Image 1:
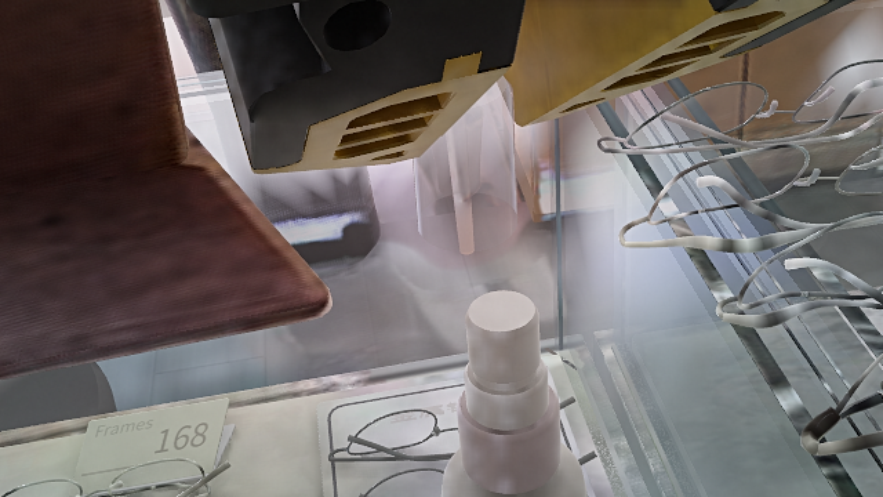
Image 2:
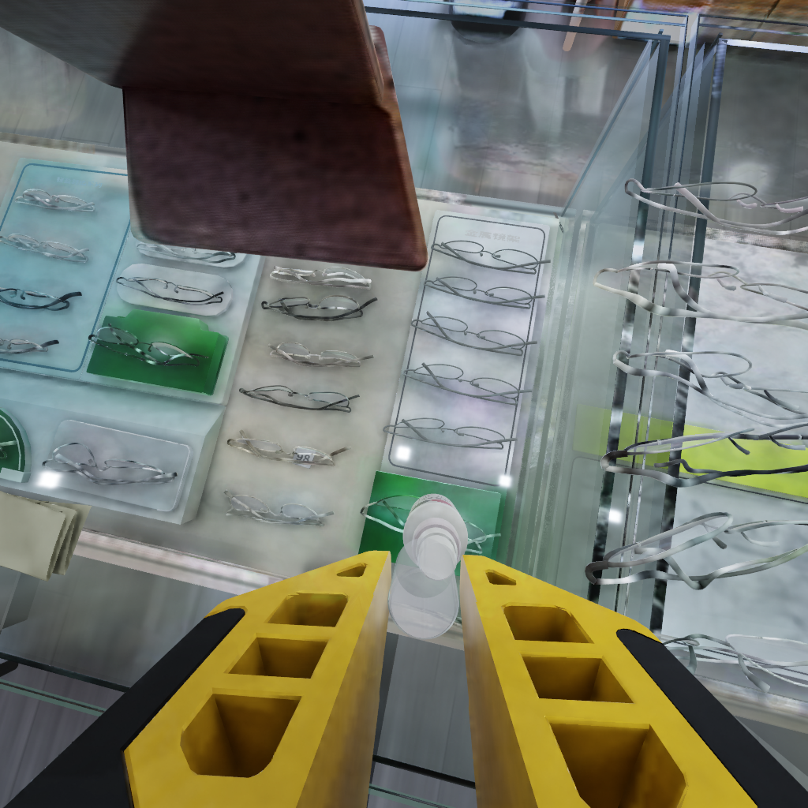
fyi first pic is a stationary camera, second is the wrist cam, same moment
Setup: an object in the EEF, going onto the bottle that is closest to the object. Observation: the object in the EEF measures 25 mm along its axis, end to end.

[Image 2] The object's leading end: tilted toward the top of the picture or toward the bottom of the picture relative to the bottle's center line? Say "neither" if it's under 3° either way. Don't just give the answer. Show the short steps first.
Leading end at (424, 567)
20 mm back along its center line: (423, 595)
If it were straight, that would be at (423, 589)
The difference has a component of 6.1 px toward the bottom of the picture
At about 4.6 px/mm, that's 6.1 / 4.6 = 1.3 mm
Its rear end leans asin(1.3 / 20) = 4° that way, so its leading end points toward the top of the picture
Final answer: up

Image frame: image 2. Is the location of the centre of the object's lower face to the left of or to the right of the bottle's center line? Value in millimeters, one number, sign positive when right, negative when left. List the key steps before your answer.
Leading end at (424, 567), bottle at (437, 561)
Gap along the axis ≈ 18.2 mm
Pushed straight on, it lands at (425, 553)
Its miss has a component of 12.3 px left
Scale that way ≈ 3.07 px/mm
Offset = 12.3 / 3.07 = 4.0 mm
Final answer: -4.0

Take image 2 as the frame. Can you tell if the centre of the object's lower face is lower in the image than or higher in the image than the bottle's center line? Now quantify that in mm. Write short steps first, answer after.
Leading end at (424, 567), bottle at (437, 561)
Gap along the axis ≈ 18.2 mm
Pushed straight on, it lands at (425, 553)
Its miss has a component of 7.4 px toward the top of the picture
Scale that way ≈ 3.21 px/mm
Offset = 7.4 / 3.21 = 2.3 mm
Final answer: higher, 2.3 mm
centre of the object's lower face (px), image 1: (467, 221)
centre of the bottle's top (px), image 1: (501, 310)
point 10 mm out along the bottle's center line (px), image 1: (498, 263)
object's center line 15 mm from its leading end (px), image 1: (463, 143)
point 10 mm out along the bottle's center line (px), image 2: (438, 569)
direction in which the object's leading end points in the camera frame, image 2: [0.06, 0.09, 0.99]
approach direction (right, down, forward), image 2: [0.06, 0.16, 0.99]
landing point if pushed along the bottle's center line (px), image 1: (475, 309)

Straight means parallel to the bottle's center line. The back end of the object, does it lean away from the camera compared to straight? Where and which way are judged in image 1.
No

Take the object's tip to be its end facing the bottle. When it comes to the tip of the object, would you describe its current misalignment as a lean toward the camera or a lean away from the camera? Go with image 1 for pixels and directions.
Away
